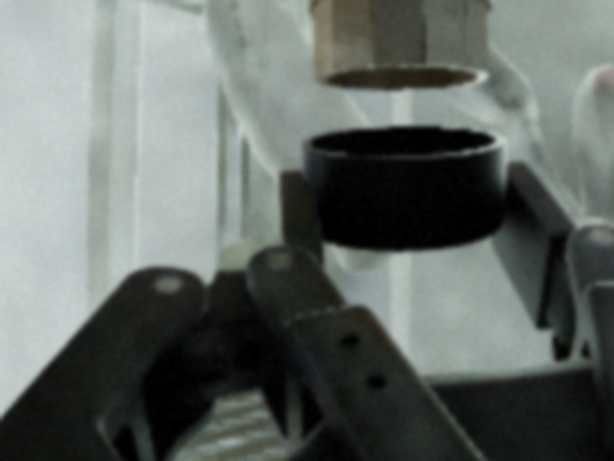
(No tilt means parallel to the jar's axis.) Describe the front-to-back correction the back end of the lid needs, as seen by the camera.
Leaning toward the camera
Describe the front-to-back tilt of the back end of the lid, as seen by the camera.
Leaning away from the camera
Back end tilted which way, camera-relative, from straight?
Away from the camera.
